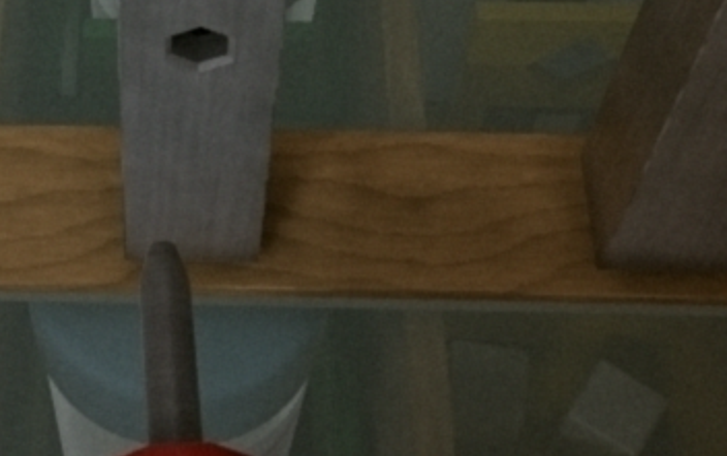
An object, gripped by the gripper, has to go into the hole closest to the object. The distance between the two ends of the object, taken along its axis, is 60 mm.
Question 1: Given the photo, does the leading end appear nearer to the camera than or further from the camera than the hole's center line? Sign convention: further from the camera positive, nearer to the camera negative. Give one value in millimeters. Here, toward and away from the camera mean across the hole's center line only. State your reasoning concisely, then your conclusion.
Leading end at (161, 245), hole at (199, 49)
Gap along the axis ≈ 24.0 mm
Pushed straight in, it lands at (164, 75)
Its miss has a component of 26.3 px further from the camera
Scale that way ≈ 4.55 px/mm
Offset = 26.3 / 4.55 = 5.8 mm
Answer: 5.8
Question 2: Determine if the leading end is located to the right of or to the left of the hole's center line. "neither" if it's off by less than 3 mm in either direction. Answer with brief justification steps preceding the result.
Leading end at (161, 245), hole at (199, 49)
Gap along the axis ≈ 24.0 mm
Pushed straight in, it lands at (164, 75)
Its miss has a component of 34.5 px to the left
Scale that way ≈ 8.11 px/mm
Offset = 34.5 / 8.11 = 4.3 mm
Answer: left
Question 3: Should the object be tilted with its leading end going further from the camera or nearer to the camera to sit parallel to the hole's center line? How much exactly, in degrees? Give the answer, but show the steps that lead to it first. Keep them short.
If it were straight, the object would be seen about 62° from end-on
It's seen about 63° from end-on
Its rear end leans 63 - 62 = 1° further from the camera, so its leading end points nearer to the camera
Answer: 1 deg further
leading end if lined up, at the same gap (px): (198, 222)
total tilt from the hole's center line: 5 deg
